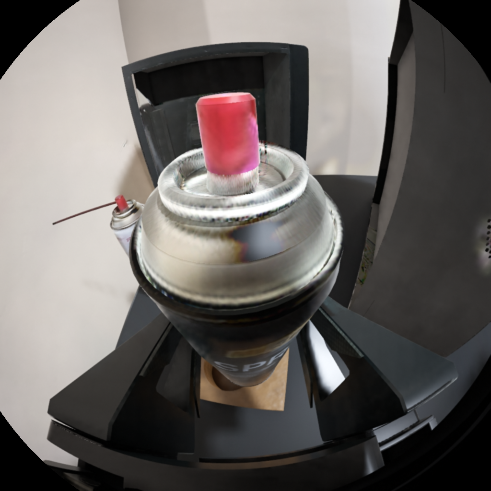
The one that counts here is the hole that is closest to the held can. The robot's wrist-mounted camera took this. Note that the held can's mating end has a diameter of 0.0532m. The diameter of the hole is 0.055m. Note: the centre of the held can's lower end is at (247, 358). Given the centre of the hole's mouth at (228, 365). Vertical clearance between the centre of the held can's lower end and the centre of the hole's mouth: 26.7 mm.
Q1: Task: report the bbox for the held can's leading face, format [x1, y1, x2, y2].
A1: [219, 332, 276, 386]

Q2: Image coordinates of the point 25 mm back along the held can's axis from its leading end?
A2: (247, 353)

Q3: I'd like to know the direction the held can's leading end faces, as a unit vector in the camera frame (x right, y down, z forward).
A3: [0.02, 0.68, 0.73]

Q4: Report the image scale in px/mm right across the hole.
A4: 1.0

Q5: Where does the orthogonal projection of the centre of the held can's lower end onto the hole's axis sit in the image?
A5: (223, 359)

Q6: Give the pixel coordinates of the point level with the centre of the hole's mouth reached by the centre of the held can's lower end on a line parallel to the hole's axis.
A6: (250, 364)

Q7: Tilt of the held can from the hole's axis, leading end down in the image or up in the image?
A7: Up

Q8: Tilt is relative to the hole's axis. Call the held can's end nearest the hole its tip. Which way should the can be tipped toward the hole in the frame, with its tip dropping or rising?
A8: dropping

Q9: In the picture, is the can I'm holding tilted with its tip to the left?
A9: Yes
